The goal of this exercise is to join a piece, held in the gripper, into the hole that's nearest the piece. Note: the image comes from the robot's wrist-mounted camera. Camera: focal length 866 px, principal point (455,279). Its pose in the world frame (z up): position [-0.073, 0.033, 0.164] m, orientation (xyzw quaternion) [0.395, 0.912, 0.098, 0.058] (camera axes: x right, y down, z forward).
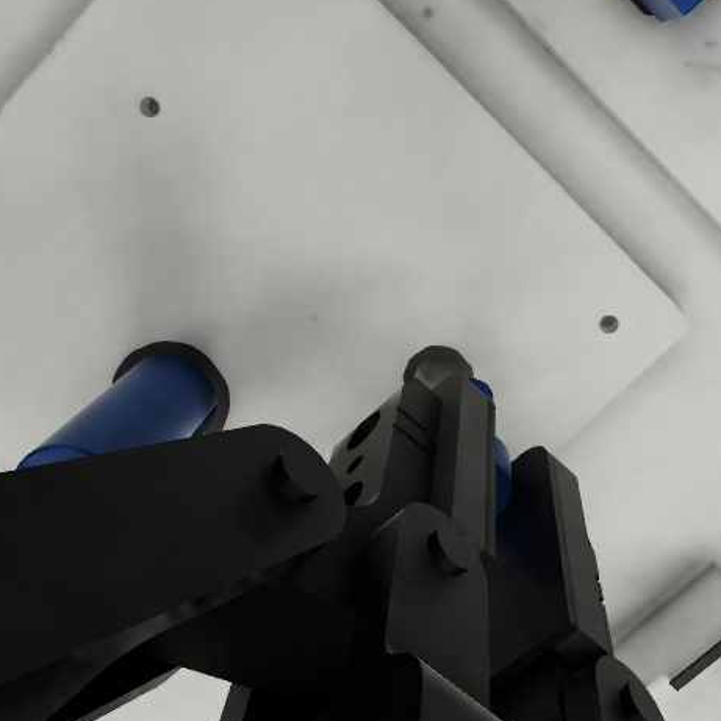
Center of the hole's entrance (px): (438,380)
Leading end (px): (470,396)
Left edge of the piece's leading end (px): (447,394)
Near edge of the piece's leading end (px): (472,375)
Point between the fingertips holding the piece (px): (466,485)
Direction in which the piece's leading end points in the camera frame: [0.02, -0.37, 0.93]
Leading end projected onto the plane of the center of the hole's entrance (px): (470,383)
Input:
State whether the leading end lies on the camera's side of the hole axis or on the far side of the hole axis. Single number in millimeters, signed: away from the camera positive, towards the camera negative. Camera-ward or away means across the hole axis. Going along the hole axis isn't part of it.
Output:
0
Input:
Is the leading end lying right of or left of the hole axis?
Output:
Right
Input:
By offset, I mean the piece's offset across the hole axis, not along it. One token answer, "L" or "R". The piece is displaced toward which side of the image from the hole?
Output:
R
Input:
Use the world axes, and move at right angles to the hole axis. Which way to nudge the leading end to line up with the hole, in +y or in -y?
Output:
-y
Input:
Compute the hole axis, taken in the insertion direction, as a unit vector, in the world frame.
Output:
[0.00, 0.00, -1.00]
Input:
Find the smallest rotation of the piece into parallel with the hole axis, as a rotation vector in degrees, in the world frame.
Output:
[6, -6, 0]
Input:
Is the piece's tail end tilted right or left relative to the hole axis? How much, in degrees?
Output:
Right, 1°
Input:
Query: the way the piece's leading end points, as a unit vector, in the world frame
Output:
[-0.11, -0.10, -0.99]
